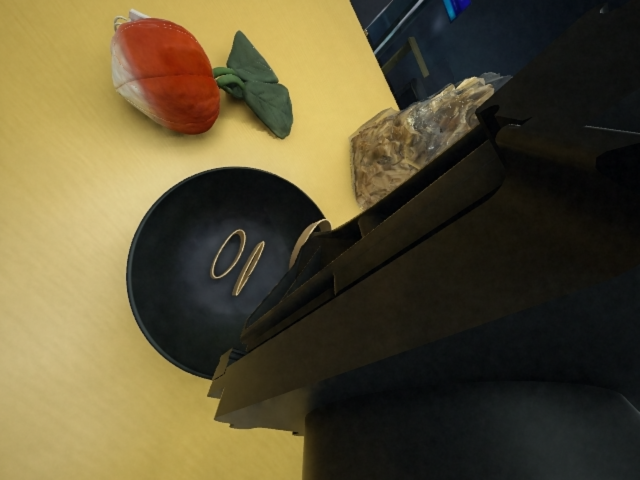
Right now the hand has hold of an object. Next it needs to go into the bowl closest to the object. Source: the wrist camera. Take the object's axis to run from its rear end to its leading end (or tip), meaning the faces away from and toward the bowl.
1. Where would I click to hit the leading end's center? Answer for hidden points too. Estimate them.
[306, 250]
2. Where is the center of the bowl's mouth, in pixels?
[268, 262]
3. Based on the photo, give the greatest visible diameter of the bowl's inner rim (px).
211 px
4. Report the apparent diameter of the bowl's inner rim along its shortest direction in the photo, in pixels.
205 px
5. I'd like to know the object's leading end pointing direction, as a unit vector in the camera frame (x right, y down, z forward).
[-0.55, 0.15, 0.82]
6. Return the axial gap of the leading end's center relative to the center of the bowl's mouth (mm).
30 mm
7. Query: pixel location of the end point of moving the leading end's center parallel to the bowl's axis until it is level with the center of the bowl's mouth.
[287, 255]
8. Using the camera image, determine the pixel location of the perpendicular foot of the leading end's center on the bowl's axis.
[285, 258]
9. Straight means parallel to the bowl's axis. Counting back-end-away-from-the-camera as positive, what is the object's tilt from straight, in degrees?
-6 degrees
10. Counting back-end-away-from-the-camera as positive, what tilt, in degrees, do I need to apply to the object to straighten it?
6 degrees
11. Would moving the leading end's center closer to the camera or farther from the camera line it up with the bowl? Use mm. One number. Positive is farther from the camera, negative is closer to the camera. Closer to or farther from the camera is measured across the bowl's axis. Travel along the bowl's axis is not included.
-19
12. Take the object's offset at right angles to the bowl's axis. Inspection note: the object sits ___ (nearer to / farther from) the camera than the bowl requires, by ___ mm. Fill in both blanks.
Farther from, 19 mm
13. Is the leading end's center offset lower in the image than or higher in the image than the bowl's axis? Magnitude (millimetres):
Higher, 1 mm
